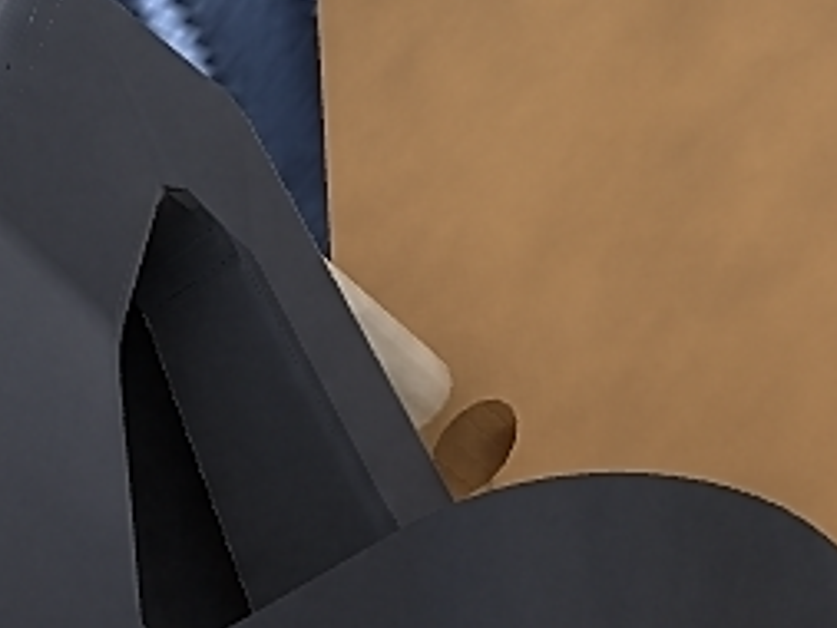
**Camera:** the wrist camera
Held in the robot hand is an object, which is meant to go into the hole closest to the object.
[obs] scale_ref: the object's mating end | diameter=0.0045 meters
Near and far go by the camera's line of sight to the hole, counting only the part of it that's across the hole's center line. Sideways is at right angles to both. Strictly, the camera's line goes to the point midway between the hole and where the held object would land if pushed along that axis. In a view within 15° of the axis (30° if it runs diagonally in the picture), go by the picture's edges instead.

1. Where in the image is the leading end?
(425, 402)
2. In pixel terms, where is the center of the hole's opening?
(472, 448)
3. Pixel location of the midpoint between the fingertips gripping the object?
(80, 74)
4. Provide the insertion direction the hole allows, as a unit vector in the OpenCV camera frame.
[0.69, 0.56, 0.46]
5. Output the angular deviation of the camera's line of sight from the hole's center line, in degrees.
53°
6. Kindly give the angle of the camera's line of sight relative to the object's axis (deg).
57°
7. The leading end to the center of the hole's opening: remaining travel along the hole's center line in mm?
4.0 mm
